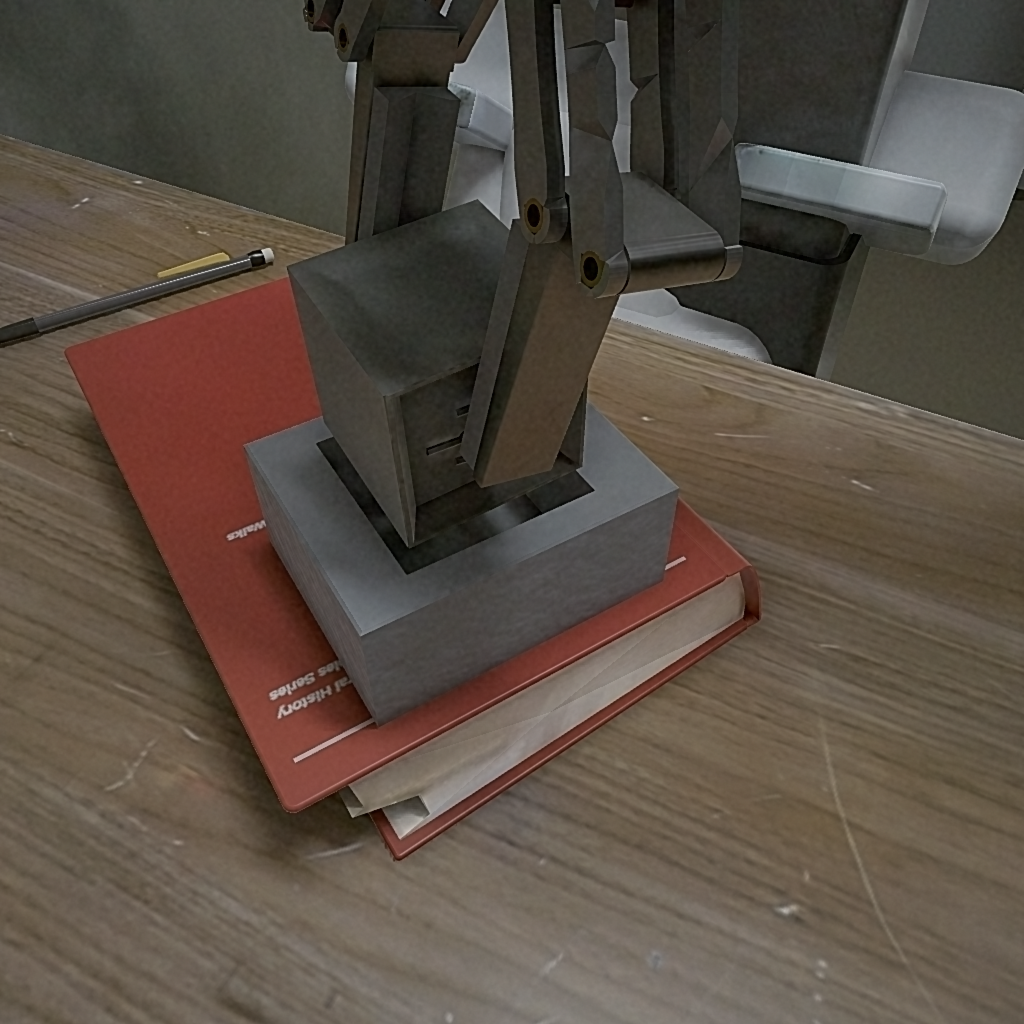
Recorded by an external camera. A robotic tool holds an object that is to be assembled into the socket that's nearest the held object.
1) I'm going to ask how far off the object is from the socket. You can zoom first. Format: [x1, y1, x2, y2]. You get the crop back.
[190, 220, 680, 710]
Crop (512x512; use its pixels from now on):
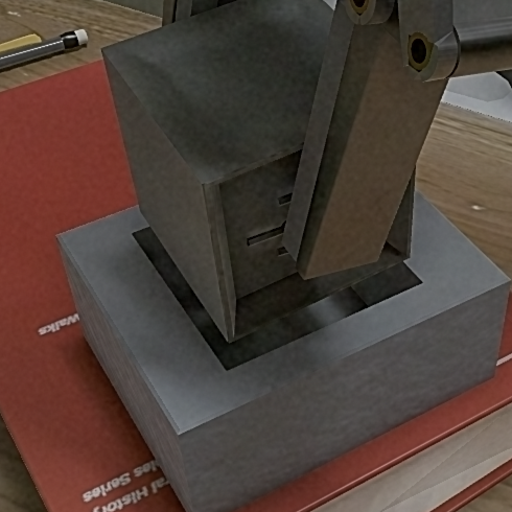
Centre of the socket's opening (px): (273, 257)
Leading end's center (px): (272, 233)
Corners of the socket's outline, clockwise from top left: (130, 233), (311, 165), (423, 282), (226, 371)
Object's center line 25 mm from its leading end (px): (265, 165)
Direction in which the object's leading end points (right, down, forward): [0.02, 0.63, 0.78]
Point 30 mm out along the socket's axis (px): (267, 171)
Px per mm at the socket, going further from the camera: 2.5
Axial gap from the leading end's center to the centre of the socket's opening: 7.5 mm
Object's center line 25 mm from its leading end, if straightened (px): (266, 159)
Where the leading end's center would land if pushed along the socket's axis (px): (273, 254)

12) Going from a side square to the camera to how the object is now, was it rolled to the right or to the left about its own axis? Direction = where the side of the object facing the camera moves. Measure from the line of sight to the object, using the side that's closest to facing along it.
Right

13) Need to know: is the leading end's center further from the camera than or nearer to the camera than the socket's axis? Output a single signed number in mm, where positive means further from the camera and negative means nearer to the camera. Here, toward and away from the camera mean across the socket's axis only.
1.3

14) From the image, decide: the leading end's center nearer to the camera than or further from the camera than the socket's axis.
Further

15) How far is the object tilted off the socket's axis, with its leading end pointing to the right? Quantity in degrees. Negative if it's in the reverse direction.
1.1

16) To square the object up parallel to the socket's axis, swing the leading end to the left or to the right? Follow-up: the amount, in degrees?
1.1° left

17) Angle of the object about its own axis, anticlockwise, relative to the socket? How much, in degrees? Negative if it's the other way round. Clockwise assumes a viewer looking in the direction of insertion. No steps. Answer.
-0.3

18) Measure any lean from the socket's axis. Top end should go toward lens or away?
away

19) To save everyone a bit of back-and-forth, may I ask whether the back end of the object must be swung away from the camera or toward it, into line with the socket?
Away
